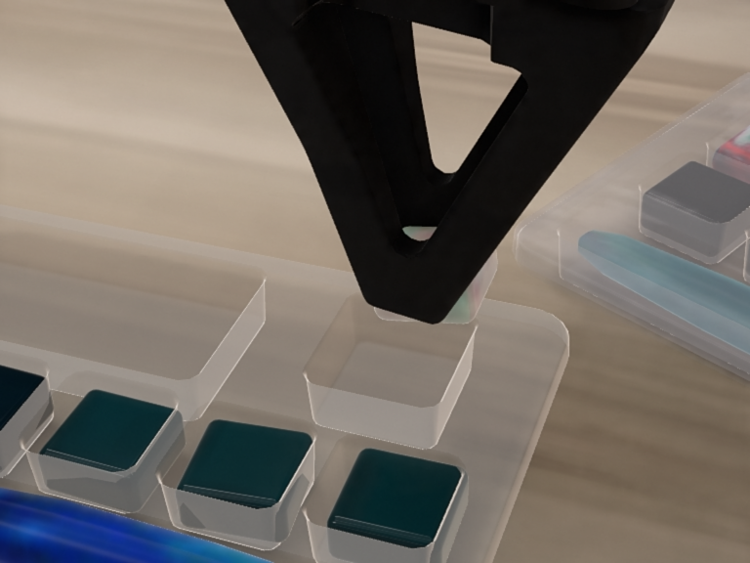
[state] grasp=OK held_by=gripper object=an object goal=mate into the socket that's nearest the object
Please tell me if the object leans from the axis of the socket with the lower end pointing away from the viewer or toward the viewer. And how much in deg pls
toward, 7 degrees
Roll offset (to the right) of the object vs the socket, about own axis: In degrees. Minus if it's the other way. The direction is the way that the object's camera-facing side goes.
+3
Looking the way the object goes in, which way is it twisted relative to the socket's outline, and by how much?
Counterclockwise, 3°
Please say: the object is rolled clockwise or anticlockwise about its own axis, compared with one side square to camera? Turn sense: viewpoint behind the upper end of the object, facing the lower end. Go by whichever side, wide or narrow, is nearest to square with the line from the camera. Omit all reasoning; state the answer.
clockwise
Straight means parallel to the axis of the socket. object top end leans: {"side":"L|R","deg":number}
{"side":"L","deg":6}
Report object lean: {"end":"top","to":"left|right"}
{"end":"top","to":"left"}
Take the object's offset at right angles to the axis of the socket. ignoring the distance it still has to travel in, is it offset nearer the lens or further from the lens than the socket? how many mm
nearer the lens, 4 mm
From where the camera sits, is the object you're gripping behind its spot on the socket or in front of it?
In front
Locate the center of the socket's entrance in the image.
x=392, y=346
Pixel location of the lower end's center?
x=438, y=297
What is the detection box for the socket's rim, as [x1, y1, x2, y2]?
[298, 289, 481, 410]
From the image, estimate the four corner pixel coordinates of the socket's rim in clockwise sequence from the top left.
x=353, y=289, x=481, y=315, x=436, y=410, x=298, y=379
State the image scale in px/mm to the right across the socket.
5.2
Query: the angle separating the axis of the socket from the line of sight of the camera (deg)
50 degrees
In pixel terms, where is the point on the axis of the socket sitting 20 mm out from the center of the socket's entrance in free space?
x=390, y=262
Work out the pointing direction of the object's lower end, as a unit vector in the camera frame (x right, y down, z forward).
[0.14, 0.86, 0.49]
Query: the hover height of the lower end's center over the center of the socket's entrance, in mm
15 mm
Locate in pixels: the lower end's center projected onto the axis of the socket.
x=390, y=285
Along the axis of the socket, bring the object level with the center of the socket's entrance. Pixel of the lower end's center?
x=438, y=358
